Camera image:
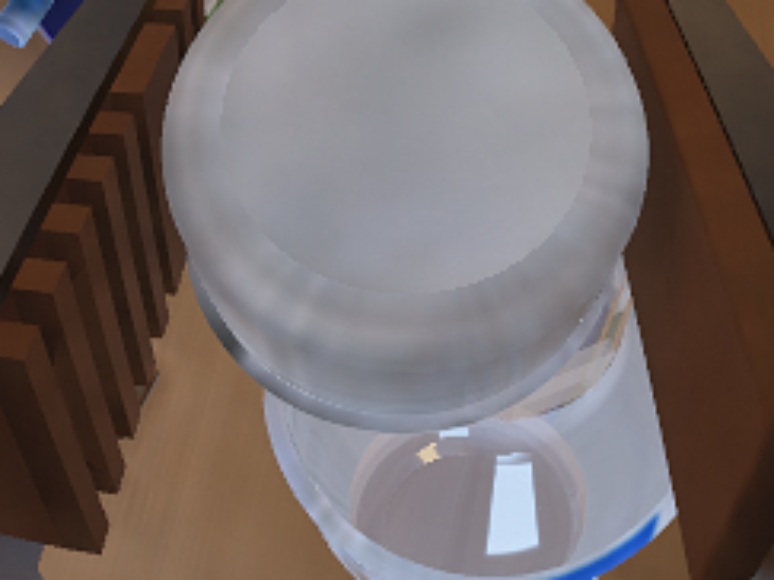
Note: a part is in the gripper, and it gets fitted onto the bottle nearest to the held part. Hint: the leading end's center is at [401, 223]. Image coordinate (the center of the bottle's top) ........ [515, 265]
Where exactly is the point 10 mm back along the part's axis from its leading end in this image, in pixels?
[404, 166]

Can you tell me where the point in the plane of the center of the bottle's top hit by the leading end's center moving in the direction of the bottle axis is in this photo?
[409, 323]

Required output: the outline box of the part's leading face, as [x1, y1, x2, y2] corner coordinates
[189, 41, 613, 435]

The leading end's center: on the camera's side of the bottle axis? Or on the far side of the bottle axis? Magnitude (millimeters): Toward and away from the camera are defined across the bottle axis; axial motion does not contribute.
6.4 mm to the camera's side

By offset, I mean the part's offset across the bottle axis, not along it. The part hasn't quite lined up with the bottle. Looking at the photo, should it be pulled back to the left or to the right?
It should be pulled back to the right.

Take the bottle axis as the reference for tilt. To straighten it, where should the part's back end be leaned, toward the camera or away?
It should be leaned away from the camera.

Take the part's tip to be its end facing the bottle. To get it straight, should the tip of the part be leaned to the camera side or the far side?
Lean it 4° to the camera side.

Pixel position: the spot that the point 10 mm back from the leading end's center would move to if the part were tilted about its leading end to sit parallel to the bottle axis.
[396, 155]

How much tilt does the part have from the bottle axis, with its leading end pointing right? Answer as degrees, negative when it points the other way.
-3

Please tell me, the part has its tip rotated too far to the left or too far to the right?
Too far to the left.
